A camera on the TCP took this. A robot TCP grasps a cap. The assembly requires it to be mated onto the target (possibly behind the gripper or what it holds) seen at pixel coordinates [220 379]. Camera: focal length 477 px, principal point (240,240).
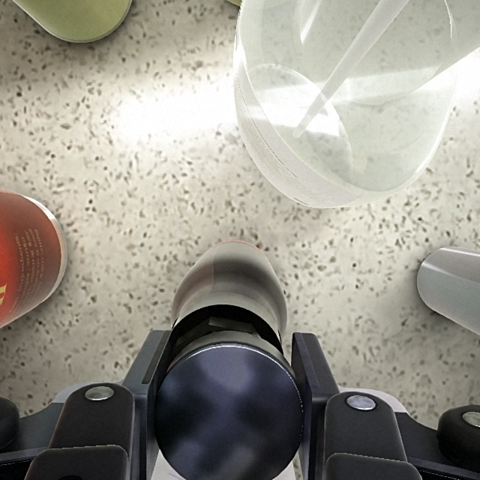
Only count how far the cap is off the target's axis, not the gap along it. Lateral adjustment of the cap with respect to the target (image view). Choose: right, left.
Left
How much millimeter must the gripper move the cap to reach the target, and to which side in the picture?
2.7 mm to the left
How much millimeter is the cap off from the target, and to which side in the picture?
2.7 mm to the right
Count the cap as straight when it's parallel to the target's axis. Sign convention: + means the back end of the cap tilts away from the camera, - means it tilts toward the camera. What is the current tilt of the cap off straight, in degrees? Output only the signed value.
-3
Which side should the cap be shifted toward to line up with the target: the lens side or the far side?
the lens side
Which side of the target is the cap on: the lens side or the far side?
the far side
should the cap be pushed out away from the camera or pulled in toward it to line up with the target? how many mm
pulled in toward the camera, 3.3 mm
